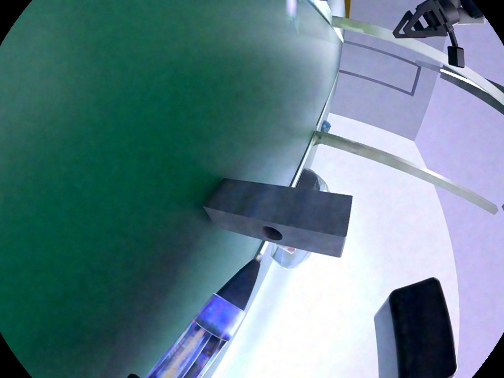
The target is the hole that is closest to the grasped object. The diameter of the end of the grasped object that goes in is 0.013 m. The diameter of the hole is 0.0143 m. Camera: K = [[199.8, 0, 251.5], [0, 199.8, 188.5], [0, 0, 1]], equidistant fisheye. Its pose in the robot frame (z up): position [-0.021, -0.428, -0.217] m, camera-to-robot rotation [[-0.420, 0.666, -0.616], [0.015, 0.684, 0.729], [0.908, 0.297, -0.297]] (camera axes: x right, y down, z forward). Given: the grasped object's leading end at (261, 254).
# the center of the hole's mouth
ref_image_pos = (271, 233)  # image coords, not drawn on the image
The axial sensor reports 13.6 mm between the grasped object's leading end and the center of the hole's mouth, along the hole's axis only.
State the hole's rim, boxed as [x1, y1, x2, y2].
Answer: [259, 226, 282, 240]
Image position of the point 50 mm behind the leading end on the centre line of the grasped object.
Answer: (211, 328)
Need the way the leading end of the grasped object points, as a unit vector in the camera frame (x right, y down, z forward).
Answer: [0.51, -0.68, 0.52]
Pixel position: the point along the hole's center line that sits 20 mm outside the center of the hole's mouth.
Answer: (257, 262)
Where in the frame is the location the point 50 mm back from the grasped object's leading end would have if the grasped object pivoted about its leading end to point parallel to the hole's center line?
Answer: (220, 333)
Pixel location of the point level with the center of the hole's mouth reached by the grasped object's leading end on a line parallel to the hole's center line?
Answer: (270, 235)
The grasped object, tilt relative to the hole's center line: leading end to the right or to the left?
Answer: Right
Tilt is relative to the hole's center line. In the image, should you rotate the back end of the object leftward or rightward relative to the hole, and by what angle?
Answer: Rightward, 5.9°
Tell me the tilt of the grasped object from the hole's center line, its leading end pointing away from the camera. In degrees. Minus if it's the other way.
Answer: -3.1
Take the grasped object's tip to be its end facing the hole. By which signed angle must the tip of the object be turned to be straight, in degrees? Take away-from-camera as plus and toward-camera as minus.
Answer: +3.1°
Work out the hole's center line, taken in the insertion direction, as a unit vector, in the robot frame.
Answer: [-1.00, -0.04, 0.00]
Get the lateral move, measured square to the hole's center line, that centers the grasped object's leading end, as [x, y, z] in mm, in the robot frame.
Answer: [0.1, -2.6, 0.6]
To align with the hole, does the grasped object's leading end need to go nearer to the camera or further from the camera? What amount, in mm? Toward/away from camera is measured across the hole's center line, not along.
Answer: Nearer, 2.6 mm
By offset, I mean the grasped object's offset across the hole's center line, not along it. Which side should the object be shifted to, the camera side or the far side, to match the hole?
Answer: The camera side, 2.6 mm.
